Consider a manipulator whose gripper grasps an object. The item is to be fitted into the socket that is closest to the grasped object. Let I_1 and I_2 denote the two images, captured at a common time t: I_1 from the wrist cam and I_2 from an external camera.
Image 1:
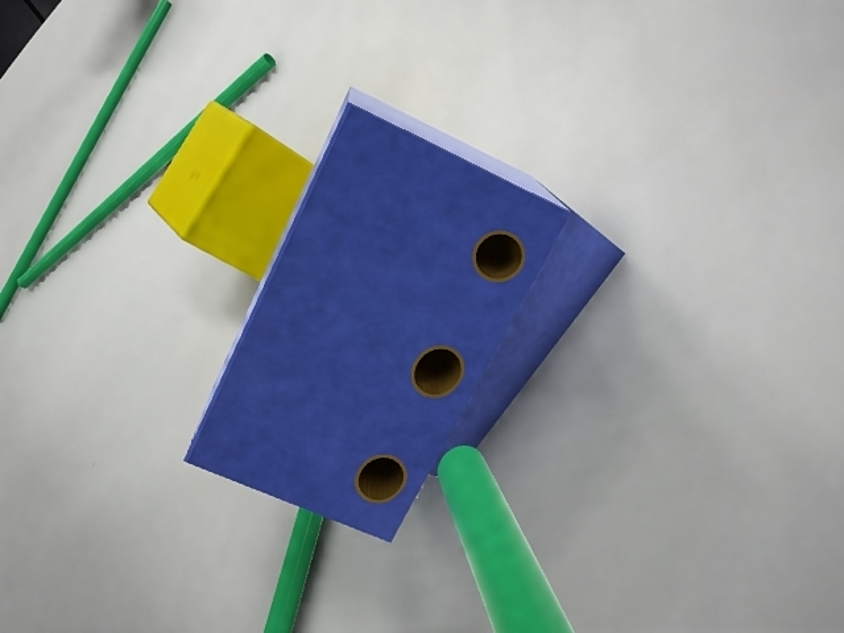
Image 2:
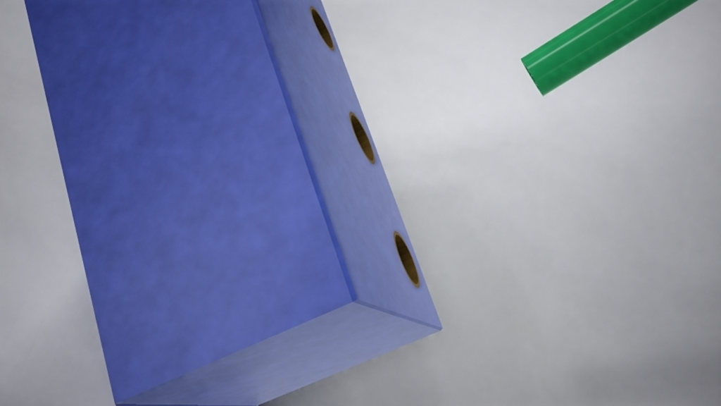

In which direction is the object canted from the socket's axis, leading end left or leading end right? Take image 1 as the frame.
Left
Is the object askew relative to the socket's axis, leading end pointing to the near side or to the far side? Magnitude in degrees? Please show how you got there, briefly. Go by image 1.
Leading end at (461, 469)
30 mm back along its center line: (494, 552)
If it were straight, that would be at (484, 572)
The difference has a component of 17.0 px to the near side
At about 6.24 px/mm, that's 17.0 / 6.24 = 2.7 mm
Its rear end leans asin(2.7 / 30) = 5° that way, so its leading end points to the far side
So: Far side, 5 degrees
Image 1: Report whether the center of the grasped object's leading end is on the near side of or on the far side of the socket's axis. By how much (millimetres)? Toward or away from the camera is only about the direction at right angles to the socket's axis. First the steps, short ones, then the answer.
Image 1: leading end at (461, 469), socket at (437, 371)
Image 2: leading end at (531, 77), socket at (362, 137)
Let g be the gap along the axis, d the offset away from image 1's camera, and s the offset to the right in image 1
s ≈ 0.3 mm
In image 1 it looks 17.0 mm out along the axis: 0.38 g + 0.93 d = 17.0
In image 2 it looks 34.7 mm out along the axis: 0.98 g + 0.05 d + 0.2 s = 34.7
Solving: g = 35.1 mm, d = 3.9 mm
So: Far side, 3.9 mm
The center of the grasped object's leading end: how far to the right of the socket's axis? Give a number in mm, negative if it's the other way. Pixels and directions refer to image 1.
0.3
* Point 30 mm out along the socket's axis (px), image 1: (452, 436)
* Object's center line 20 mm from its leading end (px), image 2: (625, 21)
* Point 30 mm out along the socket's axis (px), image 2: (498, 72)
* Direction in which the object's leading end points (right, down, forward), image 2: [-0.84, 0.50, 0.21]
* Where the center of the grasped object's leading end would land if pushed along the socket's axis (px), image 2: (371, 153)
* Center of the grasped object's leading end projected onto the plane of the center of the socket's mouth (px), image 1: (443, 388)
